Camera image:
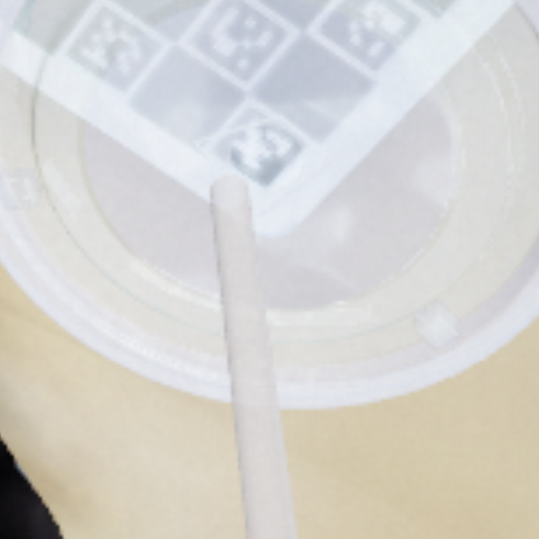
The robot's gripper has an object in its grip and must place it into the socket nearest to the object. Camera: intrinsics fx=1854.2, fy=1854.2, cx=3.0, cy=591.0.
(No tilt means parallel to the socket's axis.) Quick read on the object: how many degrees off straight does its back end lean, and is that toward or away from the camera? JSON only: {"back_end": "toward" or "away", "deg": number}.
{"back_end": "toward", "deg": 9}

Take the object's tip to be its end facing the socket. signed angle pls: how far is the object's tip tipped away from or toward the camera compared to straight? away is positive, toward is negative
+9°

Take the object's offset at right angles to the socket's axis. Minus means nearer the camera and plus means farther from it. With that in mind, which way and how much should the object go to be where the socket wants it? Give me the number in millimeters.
-1.1 mm

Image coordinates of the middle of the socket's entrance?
(258, 166)

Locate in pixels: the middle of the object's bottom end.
(229, 191)

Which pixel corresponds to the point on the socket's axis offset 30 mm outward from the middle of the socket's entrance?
(228, 289)

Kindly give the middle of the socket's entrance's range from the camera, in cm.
29.2 cm

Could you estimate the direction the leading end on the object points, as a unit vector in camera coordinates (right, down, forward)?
[0.03, -0.66, 0.75]

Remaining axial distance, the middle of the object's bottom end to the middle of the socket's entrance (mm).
6.4 mm

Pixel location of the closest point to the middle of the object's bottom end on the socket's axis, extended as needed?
(252, 191)

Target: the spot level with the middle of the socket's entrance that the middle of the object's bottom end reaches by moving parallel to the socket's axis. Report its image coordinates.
(235, 166)

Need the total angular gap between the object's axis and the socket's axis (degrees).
14°
